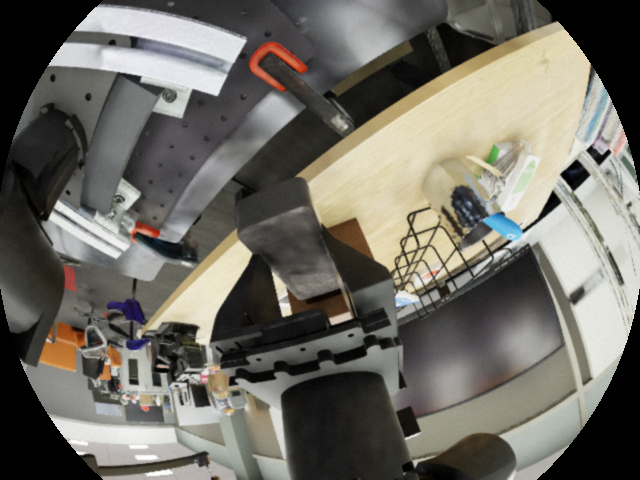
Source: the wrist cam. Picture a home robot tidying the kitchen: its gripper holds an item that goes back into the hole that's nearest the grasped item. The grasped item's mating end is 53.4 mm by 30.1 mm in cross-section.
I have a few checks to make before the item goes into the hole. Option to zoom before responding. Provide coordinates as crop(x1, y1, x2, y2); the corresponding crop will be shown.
crop(250, 150, 440, 340)
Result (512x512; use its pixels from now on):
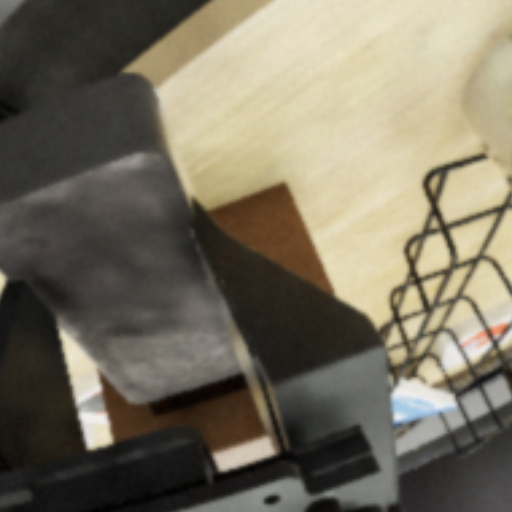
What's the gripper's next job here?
Tilt the item's back end 4° down in the image, pivoting on its leading end. Shift the item 6.9 mm right and 1.7 mm down in the image. Then slide it straight in.
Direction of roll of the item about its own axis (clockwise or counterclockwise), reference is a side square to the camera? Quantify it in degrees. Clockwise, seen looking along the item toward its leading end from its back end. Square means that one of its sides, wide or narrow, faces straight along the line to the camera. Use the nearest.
Clockwise, 16°
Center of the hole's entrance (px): [207, 361]
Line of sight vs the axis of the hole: 22°
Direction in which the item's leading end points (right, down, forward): [0.24, 0.54, 0.81]
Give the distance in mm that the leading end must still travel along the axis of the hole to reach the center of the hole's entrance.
Unclear from this far: about 0 to 18 mm. A closer look would help.
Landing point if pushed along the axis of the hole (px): [191, 359]
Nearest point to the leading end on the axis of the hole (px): [205, 358]
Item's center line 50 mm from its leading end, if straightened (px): [147, 307]
